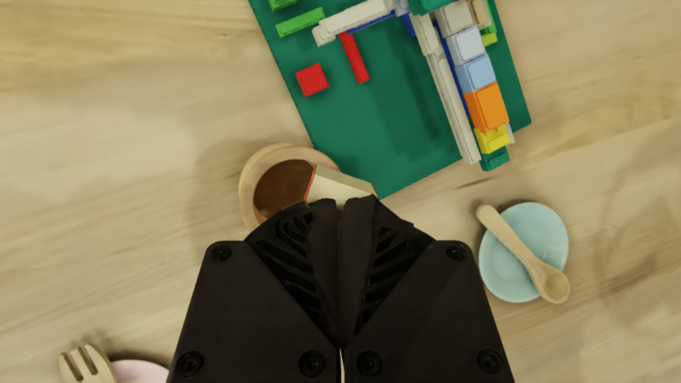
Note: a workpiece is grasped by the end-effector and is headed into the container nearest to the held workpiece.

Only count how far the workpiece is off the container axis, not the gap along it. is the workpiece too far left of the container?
no
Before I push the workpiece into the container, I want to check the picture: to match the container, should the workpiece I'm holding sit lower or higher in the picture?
lower
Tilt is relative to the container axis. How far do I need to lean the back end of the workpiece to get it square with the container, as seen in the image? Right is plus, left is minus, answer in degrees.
13°
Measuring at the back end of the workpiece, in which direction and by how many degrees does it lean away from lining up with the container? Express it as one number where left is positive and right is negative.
+13°
